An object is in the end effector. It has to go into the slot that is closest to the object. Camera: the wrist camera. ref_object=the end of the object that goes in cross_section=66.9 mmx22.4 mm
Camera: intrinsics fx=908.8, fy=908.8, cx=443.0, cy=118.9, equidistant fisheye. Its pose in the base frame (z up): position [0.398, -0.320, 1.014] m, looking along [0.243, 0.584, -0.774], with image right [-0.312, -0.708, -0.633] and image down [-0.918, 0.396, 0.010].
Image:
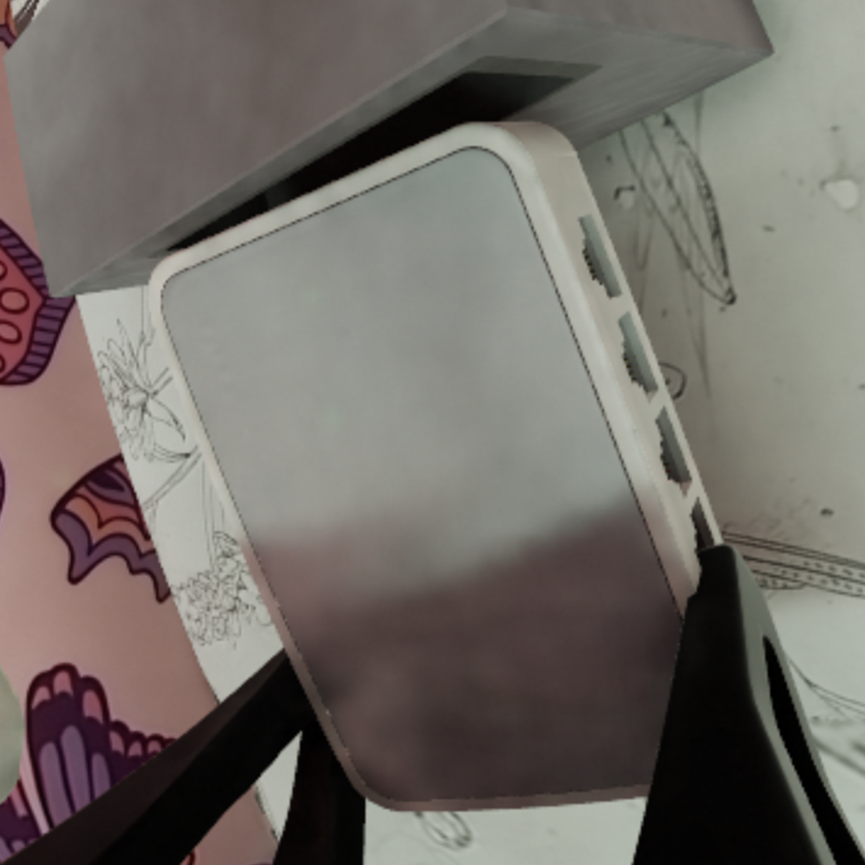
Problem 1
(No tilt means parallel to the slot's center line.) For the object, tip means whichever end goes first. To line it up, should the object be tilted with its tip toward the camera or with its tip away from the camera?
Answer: Tilt it 5° with its tip away from the camera.

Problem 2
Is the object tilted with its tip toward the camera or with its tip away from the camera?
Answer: It's tilted 5° with its tip toward the camera.

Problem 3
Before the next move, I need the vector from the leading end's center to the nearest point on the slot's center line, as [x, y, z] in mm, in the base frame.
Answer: [0.0, 1.0, -5.5]

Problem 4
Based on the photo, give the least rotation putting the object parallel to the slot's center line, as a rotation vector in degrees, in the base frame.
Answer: [0, 5, 1]

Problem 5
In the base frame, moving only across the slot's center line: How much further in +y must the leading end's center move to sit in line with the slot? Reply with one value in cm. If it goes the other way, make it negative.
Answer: 0.10

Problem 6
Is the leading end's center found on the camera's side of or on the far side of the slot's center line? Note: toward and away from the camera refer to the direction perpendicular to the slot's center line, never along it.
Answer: camera's side

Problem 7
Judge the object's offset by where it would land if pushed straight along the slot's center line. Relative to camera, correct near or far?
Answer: Far

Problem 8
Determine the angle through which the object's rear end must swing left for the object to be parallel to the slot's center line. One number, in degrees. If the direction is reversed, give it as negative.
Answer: 3

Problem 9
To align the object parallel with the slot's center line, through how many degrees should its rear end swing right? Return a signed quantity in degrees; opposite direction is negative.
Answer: -3

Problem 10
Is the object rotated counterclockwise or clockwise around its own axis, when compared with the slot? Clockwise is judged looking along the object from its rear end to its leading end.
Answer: clockwise

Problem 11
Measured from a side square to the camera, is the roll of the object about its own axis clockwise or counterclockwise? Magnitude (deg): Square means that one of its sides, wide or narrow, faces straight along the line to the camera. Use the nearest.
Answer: 31 deg counterclockwise

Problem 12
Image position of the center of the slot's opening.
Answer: (350, 173)

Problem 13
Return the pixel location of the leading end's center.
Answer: (334, 192)

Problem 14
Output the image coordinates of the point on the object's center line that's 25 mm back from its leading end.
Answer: (394, 353)

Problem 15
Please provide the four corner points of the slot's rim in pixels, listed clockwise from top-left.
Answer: (162, 251), (465, 71), (580, 77), (279, 236)

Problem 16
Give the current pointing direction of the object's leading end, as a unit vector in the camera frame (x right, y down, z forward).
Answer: [-0.35, -0.92, 0.16]

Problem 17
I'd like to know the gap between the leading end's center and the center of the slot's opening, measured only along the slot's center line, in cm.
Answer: 0.31

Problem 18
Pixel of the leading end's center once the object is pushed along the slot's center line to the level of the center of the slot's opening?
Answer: (328, 173)

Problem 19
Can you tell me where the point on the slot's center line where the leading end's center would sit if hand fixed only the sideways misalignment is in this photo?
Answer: (356, 192)

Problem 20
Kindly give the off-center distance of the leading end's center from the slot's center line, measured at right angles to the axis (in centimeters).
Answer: 0.56
